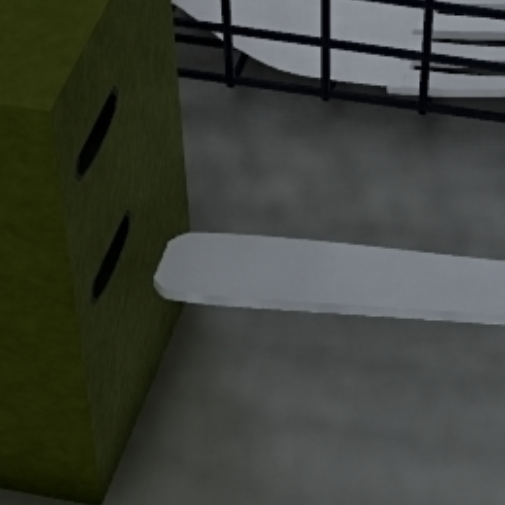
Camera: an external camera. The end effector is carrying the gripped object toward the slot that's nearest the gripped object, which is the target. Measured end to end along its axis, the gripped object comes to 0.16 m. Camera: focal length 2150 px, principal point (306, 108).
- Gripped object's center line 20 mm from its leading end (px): (330, 276)
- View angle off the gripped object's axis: 70°
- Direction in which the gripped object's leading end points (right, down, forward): [-0.96, -0.05, 0.28]
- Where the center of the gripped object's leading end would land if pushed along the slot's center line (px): (112, 255)
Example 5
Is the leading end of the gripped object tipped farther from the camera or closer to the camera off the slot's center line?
Farther
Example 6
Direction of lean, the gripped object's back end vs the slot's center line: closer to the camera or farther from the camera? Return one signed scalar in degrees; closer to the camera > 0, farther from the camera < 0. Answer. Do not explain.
+5
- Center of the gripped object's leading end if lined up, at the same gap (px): (161, 267)
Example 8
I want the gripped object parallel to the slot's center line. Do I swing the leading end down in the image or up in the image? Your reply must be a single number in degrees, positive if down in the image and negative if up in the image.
-4
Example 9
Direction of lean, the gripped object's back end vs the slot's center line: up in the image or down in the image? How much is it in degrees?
4° up
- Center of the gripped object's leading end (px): (162, 263)
